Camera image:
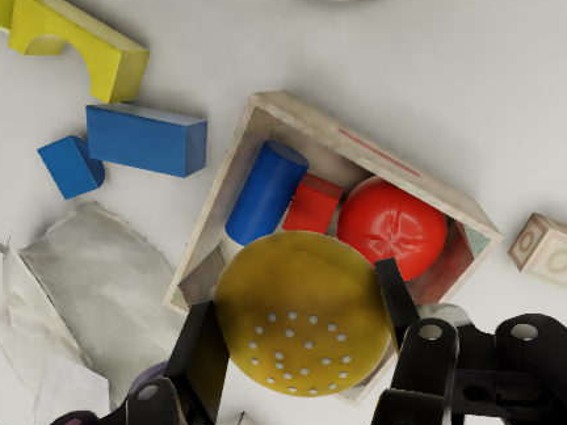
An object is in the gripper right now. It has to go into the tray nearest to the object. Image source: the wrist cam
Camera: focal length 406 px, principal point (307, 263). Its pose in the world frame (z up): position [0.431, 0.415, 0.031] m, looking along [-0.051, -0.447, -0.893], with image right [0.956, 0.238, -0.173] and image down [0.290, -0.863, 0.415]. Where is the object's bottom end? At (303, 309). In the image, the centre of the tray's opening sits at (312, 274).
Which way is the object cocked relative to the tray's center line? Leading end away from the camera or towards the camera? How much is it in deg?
0 deg

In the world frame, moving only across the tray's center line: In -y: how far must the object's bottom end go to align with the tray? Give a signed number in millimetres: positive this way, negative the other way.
13.6

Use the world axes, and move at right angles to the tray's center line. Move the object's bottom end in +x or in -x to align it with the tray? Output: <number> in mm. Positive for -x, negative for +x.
2.2

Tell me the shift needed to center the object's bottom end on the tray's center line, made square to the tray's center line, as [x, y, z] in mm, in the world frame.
[-2.2, -13.6, 0.0]

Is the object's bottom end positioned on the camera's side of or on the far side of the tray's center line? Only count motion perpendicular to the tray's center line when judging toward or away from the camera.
Camera's side

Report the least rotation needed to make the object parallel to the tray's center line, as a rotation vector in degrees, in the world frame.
[0, 0, 0]

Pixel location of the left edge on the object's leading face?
(223, 280)

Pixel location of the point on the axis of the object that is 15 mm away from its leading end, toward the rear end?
(295, 332)

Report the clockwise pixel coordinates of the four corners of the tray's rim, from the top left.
(256, 102), (490, 239), (354, 402), (170, 302)

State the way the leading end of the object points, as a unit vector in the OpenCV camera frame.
[0.18, -0.42, 0.89]

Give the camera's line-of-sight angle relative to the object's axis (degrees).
33

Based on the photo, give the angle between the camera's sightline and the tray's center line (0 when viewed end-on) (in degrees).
28

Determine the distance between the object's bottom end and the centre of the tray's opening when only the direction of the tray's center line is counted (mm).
55.4

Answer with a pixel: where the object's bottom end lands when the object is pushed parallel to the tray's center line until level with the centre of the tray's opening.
(323, 252)

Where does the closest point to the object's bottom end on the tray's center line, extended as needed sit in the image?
(290, 336)

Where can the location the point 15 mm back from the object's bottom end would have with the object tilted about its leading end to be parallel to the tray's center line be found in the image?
(295, 332)
